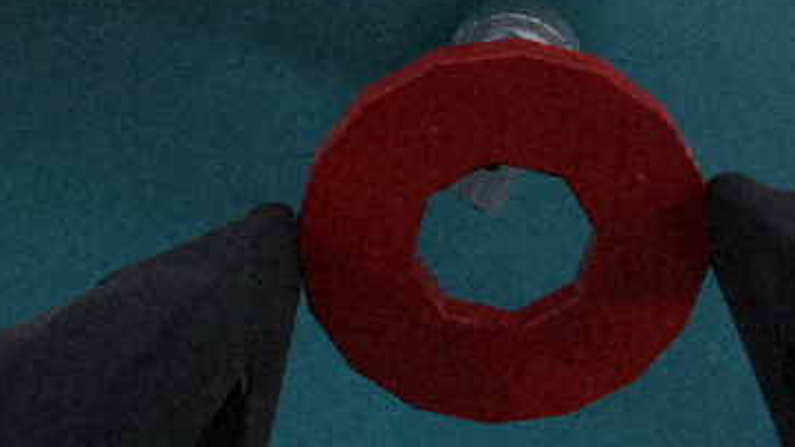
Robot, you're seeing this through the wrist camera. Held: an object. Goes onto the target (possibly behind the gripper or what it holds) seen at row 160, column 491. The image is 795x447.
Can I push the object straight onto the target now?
Not yet. Swing the object's back end 7° to the left and 5° toward the viewer, pivoting on its leading end. Shift the object 3.0 mm to the left and 3.2 mm away from the viewer. Then guide it straight on.
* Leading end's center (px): (502, 228)
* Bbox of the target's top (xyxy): [439, 102, 543, 216]
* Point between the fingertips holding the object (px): (500, 202)
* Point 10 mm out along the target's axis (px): (485, 184)
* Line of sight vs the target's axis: 18°
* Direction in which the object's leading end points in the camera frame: [-0.02, -0.41, 0.91]
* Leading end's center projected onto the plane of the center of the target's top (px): (519, 141)
